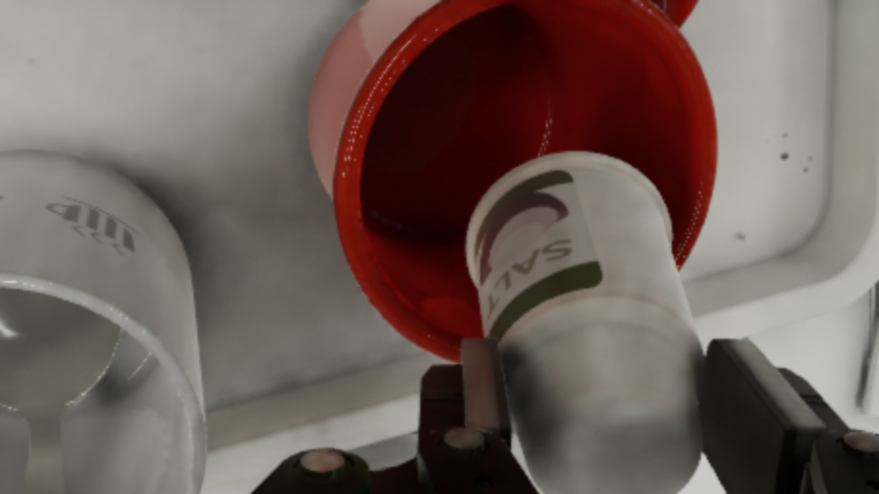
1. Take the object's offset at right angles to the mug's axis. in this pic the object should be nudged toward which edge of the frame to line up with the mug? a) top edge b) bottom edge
a

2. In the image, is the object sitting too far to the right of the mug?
Yes

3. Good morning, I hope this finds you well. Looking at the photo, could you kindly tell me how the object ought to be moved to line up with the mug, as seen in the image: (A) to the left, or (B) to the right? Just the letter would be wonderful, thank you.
A

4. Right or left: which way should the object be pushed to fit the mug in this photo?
It should be pushed to the left.

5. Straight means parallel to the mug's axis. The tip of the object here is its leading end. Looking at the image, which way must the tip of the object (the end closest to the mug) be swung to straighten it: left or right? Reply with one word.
left

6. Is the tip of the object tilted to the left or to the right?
The tip is tilted to the right.

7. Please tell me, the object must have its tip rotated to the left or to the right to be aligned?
To the left.

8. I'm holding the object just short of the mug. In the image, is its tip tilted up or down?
Up

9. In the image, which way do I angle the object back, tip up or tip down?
Tip down
